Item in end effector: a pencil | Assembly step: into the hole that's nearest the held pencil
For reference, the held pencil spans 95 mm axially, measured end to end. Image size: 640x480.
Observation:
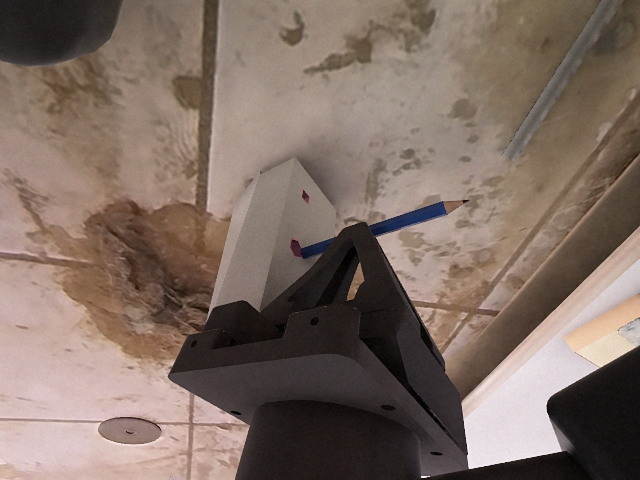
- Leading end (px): [303, 253]
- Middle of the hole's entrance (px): [296, 248]
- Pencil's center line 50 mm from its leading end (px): [380, 228]
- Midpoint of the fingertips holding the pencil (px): [358, 231]
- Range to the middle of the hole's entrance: 19.6 cm
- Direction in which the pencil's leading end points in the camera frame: [-0.84, 0.28, 0.46]
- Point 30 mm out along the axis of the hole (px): [340, 233]
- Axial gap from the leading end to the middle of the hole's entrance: 1.8 mm
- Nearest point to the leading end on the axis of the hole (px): [298, 247]
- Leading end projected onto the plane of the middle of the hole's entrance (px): [301, 254]
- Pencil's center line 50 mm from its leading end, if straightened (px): [380, 228]
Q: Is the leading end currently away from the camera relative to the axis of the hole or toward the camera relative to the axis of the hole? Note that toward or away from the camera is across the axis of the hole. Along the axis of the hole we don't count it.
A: Away
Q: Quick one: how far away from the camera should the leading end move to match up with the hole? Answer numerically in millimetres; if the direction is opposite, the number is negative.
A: -3.0
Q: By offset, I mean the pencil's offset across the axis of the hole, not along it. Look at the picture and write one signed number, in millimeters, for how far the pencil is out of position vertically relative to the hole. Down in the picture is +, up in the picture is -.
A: +4.5 mm
